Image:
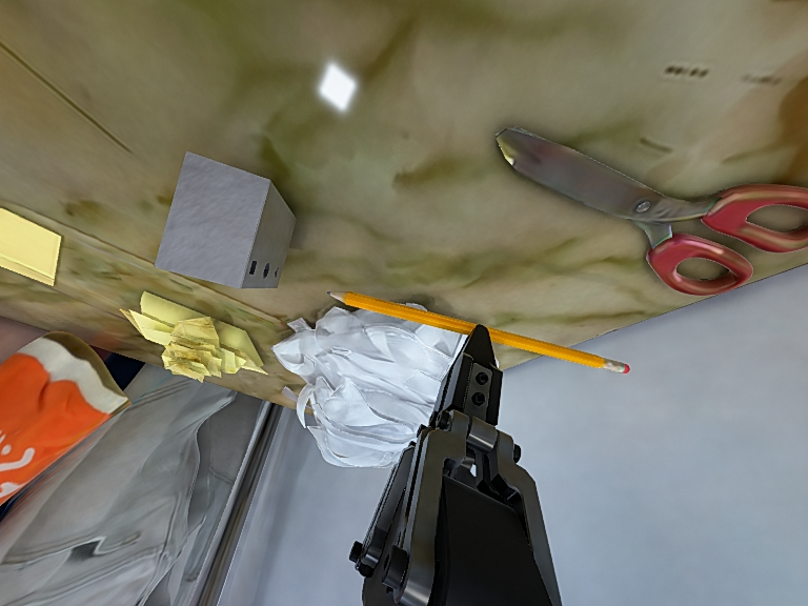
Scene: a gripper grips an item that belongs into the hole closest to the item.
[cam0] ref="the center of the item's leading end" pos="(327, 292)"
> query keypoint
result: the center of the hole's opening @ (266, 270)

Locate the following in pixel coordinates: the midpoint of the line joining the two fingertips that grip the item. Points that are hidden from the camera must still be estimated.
(480, 325)
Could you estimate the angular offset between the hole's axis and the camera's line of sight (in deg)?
75.9
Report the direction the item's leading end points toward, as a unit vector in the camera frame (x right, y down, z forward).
[-0.96, -0.25, -0.10]
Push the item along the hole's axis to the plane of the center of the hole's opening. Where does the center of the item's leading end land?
(264, 275)
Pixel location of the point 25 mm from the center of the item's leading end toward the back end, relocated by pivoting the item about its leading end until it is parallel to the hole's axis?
(370, 304)
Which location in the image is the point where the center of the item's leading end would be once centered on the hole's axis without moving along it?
(328, 287)
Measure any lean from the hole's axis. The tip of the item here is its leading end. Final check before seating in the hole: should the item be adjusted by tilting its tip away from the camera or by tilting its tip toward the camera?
It should be adjusted by tilting its tip 7.5° toward the camera.
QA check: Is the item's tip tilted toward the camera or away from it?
The tip is tilted 7.5° away from the camera.
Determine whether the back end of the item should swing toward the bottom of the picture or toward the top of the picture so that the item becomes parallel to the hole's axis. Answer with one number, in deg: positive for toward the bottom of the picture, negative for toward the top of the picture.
+0.6
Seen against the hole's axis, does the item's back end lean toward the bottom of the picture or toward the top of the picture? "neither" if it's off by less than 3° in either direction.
neither
